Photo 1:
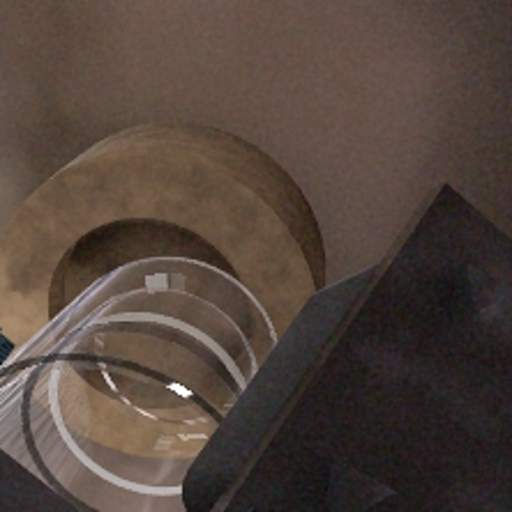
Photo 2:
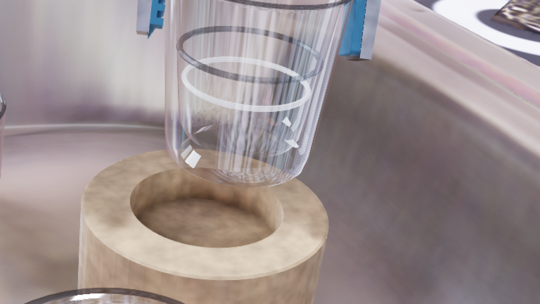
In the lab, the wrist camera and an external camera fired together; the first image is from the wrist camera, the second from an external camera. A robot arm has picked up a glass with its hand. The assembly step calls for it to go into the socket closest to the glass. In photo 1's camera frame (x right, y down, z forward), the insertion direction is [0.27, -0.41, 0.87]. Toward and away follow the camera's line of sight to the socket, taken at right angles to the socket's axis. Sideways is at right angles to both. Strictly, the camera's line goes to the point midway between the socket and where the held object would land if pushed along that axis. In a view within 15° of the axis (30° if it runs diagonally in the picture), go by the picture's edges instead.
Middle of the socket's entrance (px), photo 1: (146, 318)
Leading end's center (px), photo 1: (174, 351)
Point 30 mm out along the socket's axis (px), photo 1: (114, 373)
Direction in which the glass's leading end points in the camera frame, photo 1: [0.27, -0.41, 0.87]
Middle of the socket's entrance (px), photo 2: (207, 204)
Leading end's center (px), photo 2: (236, 154)
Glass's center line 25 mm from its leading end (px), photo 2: (246, 85)
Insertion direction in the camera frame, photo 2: [-0.14, 0.89, 0.44]
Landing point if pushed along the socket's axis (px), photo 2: (231, 196)
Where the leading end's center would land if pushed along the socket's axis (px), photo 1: (188, 322)
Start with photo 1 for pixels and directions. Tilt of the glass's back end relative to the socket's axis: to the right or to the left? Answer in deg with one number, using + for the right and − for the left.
0
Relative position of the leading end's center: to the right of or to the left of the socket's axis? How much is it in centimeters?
0.96 cm right
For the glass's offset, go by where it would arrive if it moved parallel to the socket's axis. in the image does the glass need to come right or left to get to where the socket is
left
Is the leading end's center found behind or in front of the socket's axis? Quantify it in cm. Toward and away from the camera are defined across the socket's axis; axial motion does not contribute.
0.43 cm in front
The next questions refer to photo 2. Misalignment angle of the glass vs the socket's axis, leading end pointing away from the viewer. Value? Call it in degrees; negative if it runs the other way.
0
